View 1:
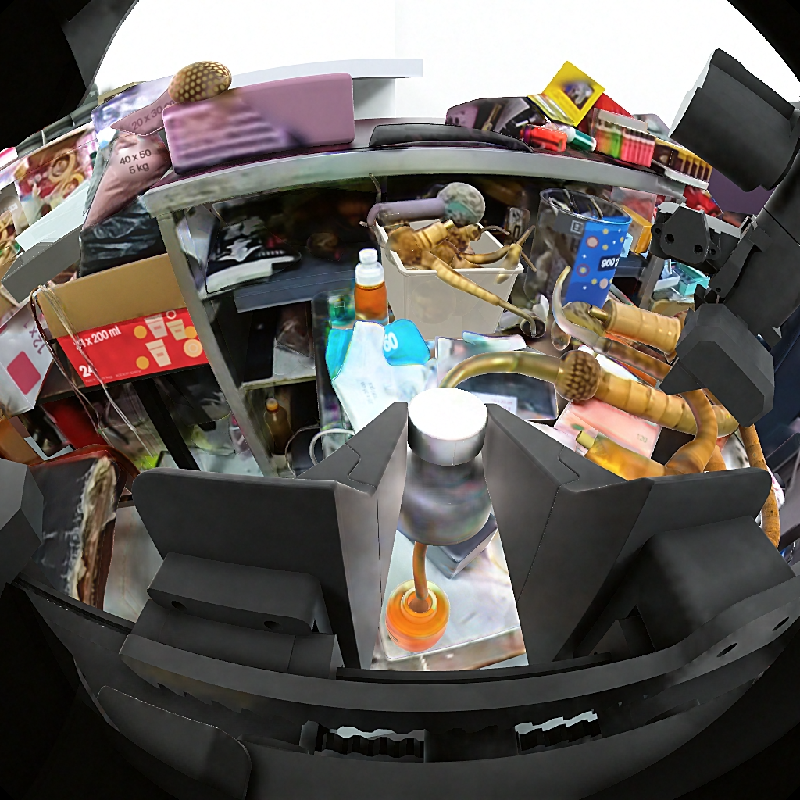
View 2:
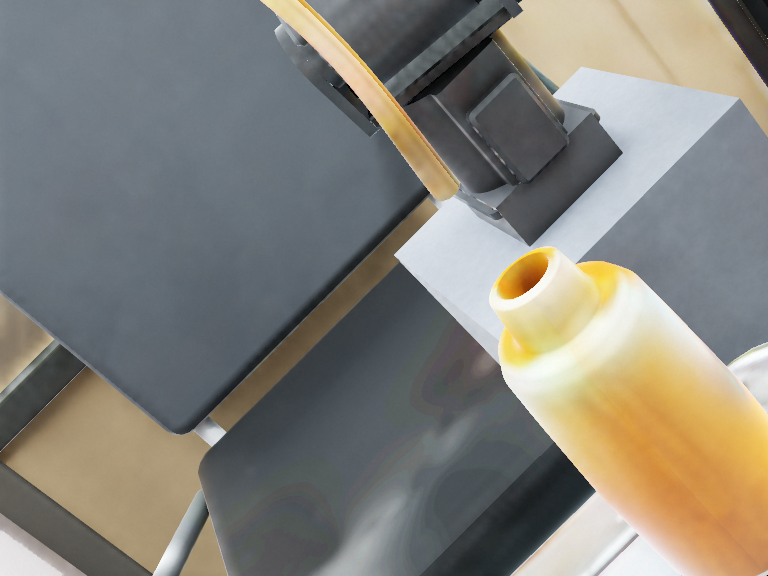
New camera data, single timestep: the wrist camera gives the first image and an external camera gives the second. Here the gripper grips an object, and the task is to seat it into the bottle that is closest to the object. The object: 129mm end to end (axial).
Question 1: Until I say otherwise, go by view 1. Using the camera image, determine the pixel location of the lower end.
(421, 594)

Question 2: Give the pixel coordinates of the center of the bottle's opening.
(419, 601)

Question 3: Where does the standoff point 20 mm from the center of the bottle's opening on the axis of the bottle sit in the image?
(421, 593)

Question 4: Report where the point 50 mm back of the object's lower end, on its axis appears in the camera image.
(427, 551)

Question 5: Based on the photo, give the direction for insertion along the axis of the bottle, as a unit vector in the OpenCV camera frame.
[0.00, 0.68, 0.73]

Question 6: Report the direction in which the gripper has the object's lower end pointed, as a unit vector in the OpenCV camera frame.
[0.00, 0.78, 0.62]

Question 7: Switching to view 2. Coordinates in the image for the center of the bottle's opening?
(522, 276)

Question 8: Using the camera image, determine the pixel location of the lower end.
(449, 192)

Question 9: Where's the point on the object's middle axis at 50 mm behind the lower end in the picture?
(303, 39)

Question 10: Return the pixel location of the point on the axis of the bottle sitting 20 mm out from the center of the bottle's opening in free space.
(470, 219)

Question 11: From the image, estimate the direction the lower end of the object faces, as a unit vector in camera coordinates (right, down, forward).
[0.62, 0.57, 0.54]

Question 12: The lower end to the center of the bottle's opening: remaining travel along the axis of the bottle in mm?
27.2 mm

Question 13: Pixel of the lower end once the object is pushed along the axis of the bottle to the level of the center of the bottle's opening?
(520, 271)

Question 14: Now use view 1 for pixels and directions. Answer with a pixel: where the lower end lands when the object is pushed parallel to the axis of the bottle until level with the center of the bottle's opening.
(419, 605)

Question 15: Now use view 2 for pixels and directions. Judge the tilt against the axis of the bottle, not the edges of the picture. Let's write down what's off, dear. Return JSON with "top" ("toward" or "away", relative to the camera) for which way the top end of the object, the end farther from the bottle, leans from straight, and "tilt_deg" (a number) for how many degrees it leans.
{"top": "toward", "tilt_deg": 9}

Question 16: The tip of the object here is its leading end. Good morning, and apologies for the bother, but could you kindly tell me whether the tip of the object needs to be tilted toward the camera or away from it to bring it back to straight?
Toward

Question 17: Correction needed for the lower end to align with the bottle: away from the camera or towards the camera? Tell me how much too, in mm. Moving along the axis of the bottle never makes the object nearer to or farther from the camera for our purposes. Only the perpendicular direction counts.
Towards, 2.6 mm
